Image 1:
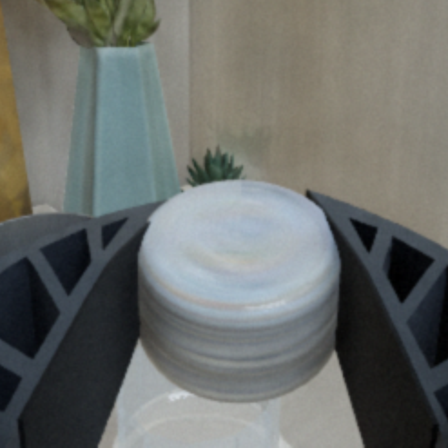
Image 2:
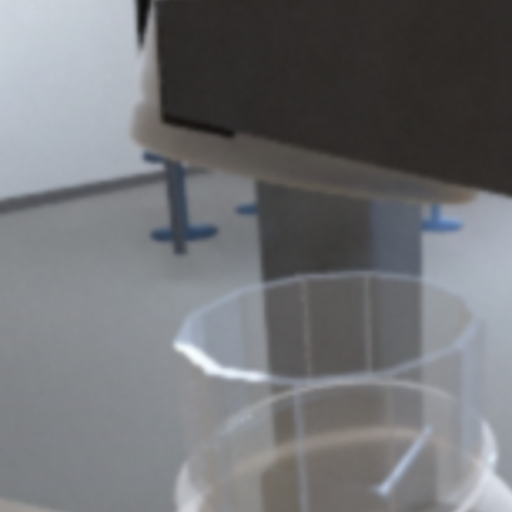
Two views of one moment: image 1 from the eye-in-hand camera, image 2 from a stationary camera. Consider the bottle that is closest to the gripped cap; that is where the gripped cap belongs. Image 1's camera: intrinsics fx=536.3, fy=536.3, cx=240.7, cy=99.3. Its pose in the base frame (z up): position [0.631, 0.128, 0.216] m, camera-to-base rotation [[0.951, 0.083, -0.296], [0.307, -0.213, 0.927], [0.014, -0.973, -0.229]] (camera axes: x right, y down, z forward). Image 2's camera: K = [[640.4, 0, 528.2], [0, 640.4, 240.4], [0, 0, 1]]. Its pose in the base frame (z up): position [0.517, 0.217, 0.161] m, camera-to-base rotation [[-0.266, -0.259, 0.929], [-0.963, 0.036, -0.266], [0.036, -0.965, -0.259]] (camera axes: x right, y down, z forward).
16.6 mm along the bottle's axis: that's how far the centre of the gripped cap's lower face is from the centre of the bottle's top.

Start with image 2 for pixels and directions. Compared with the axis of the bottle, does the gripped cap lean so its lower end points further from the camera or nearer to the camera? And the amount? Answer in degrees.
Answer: 3° nearer
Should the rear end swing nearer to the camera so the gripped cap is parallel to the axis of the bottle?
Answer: yes
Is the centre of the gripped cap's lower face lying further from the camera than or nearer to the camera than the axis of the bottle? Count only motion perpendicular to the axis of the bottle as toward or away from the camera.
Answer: further
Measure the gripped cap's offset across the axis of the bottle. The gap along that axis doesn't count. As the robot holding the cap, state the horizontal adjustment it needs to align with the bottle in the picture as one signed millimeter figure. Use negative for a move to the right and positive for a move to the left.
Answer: -2 mm
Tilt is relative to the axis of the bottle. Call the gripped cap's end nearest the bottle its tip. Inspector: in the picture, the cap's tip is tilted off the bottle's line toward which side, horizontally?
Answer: Left
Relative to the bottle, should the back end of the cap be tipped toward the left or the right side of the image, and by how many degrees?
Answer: Toward the left side, 11 degrees
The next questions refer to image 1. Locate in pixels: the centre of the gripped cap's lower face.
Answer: [238, 313]
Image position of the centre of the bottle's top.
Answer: [198, 379]
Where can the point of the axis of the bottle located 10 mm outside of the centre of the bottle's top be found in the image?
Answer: [198, 338]
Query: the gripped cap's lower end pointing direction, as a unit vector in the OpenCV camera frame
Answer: [-0.01, 0.91, 0.42]
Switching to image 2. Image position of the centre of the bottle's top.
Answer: [339, 316]
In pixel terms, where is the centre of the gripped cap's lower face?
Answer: [318, 169]
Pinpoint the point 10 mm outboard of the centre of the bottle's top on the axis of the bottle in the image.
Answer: [336, 236]
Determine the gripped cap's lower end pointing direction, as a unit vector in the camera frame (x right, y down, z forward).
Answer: [-0.20, 0.97, 0.15]
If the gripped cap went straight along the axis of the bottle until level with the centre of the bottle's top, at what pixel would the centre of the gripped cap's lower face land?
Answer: [324, 294]
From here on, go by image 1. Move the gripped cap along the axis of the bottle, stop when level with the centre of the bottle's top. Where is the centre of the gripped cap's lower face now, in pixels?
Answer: [237, 382]
